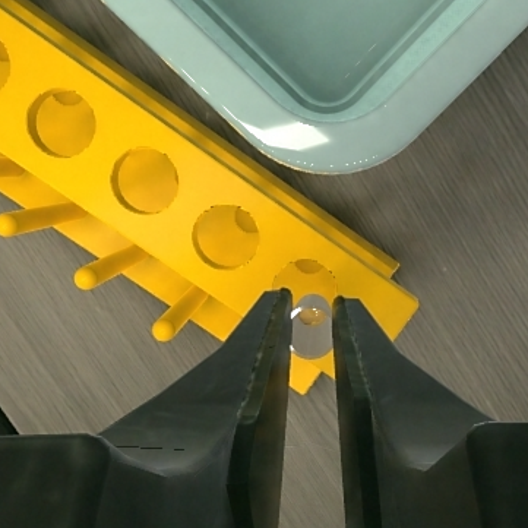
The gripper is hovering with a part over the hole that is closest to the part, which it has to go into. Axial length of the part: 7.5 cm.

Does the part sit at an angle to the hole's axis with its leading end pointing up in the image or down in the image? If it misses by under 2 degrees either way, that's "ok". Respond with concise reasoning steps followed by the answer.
Leading end at (312, 310)
50 mm back along its center line: (311, 322)
If it were straight, that would be at (309, 354)
The difference has a component of 31.2 px up in the image
At about 3.78 px/mm, that's 31.2 / 3.78 = 8.3 mm
Its rear end leans asin(8.3 / 50) = 10° that way, so its leading end points down in the image
So: down
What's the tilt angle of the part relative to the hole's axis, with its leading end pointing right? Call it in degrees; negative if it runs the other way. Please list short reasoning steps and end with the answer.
Leading end at (312, 310)
50 mm back along its center line: (311, 322)
If it were straight, that would be at (309, 354)
The difference has a component of 2.5 px right
At about 3.89 px/mm, that's 2.5 / 3.89 = 0.6 mm
Its rear end leans asin(0.6 / 50) = 1° that way, so its leading end points left
So: -1
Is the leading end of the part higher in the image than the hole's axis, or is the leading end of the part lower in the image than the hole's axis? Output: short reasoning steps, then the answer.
Leading end at (312, 310), hole at (304, 291)
Gap along the axis ≈ 3.5 mm
Pushed straight in, it lands at (313, 308)
Its miss has a component of 16.2 px down in the image
Scale that way ≈ 2.91 px/mm
Offset = 16.2 / 2.91 = 5.6 mm
So: lower
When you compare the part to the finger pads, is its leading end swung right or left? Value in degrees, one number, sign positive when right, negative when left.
0
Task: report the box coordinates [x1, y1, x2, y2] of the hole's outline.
[272, 260, 337, 323]
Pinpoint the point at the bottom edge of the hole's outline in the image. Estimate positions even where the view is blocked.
(305, 323)
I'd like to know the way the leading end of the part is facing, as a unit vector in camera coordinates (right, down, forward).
[-0.05, 0.04, 1.00]
